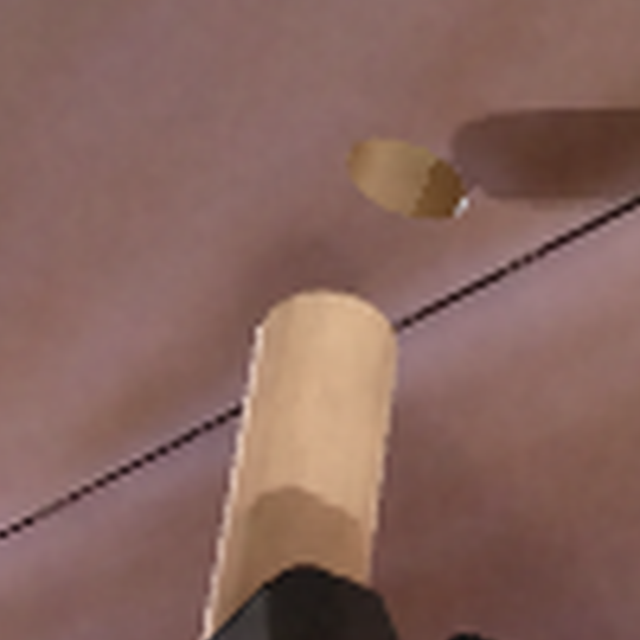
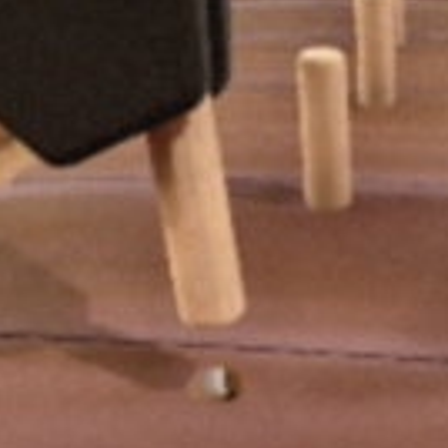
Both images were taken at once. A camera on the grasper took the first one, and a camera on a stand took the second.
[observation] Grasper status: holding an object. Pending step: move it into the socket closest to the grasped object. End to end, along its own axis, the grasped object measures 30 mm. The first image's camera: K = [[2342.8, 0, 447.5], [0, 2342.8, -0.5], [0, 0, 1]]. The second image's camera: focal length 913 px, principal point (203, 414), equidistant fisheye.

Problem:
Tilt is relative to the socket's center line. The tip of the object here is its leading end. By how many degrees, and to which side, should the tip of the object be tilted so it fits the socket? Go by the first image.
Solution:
13° to the right
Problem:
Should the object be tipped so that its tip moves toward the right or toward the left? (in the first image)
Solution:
Its tip should move toward the right.
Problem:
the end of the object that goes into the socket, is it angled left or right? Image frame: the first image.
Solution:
left
